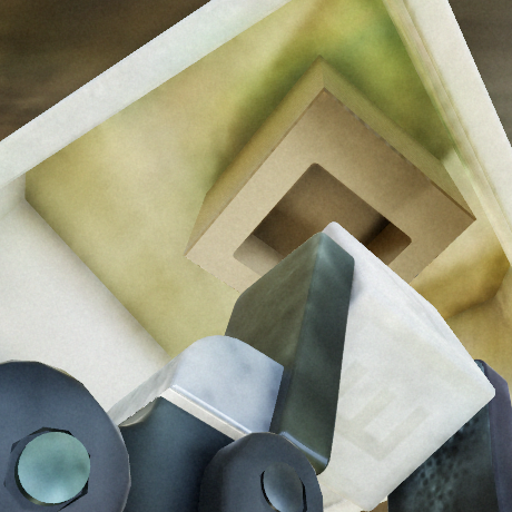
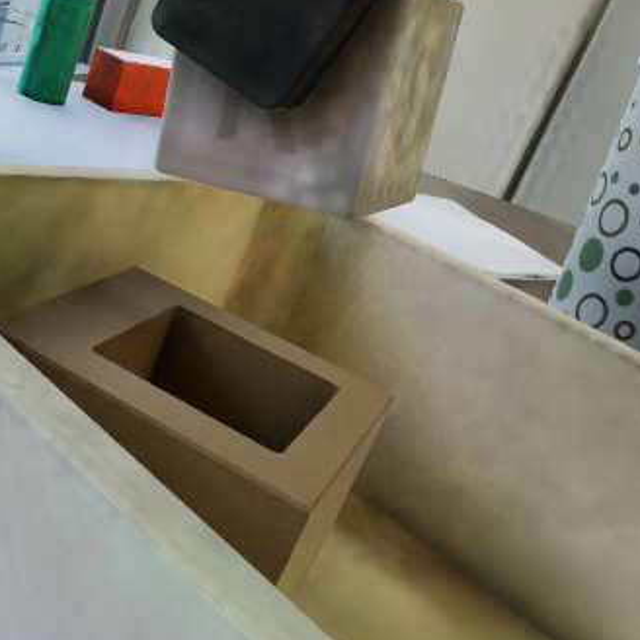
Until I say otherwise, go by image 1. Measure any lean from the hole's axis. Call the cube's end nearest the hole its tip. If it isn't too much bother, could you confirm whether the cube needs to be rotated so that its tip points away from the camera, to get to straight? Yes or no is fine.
No
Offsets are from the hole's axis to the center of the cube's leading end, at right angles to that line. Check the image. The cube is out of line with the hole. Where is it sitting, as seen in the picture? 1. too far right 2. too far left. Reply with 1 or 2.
1
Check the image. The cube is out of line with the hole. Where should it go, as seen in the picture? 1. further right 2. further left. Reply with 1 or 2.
2
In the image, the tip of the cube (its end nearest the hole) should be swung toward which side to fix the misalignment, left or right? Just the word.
right
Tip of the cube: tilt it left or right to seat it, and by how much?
Right by 8°
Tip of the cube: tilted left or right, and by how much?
Left by 8°
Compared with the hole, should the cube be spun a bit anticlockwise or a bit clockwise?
anticlockwise
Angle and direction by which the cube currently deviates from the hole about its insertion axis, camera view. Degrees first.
4° clockwise
